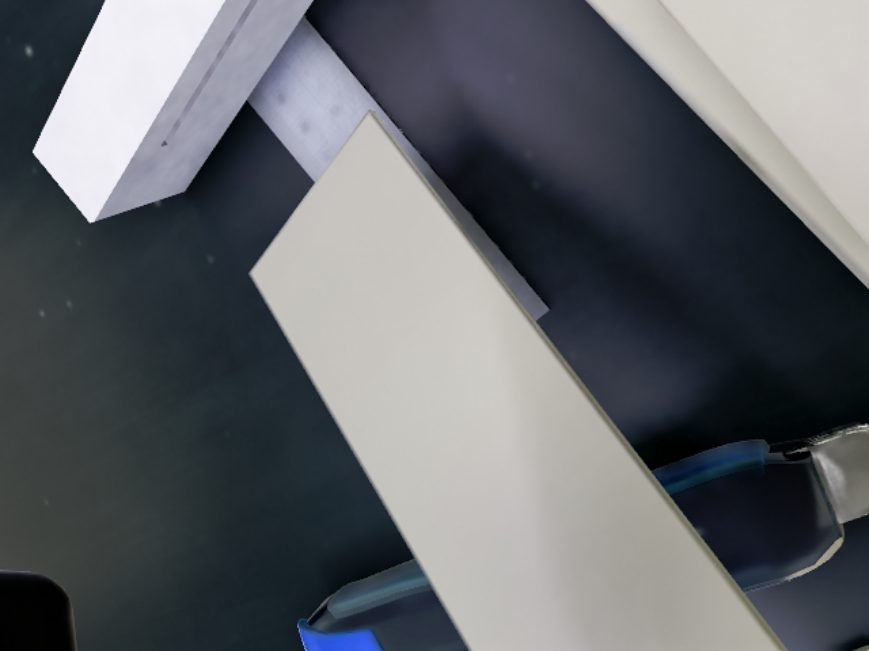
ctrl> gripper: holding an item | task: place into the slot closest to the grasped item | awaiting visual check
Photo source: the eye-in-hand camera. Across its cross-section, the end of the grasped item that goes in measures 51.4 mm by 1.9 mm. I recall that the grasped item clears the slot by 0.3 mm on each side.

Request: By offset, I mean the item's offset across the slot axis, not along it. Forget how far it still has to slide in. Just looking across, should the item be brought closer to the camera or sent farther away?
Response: closer
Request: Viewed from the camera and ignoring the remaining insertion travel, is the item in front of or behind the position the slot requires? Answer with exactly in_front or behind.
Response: behind
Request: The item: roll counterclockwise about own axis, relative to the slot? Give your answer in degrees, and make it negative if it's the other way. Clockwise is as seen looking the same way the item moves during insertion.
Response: -11
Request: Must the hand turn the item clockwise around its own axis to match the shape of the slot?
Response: No
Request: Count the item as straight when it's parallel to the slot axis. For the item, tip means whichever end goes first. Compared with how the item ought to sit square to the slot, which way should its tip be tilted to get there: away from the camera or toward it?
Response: Toward it
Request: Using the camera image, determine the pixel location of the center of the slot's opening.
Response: [209, 72]
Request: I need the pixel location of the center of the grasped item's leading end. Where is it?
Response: [308, 196]
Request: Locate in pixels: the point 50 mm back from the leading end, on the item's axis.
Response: [414, 355]
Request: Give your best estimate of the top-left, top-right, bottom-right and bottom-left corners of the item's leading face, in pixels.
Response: [369, 109], [374, 111], [254, 273], [248, 272]
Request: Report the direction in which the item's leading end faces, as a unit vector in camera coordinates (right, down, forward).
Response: [-0.51, -0.73, 0.46]
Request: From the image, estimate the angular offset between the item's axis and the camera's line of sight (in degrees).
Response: 51°
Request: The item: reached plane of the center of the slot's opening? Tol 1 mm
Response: No
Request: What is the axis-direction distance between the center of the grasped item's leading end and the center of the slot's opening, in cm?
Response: 3.6 cm
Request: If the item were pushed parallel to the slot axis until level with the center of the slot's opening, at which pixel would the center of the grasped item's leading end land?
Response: [211, 79]
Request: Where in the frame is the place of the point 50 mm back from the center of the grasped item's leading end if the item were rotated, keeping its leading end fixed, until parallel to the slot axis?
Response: [445, 360]
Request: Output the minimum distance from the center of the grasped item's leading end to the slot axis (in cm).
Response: 0.4 cm
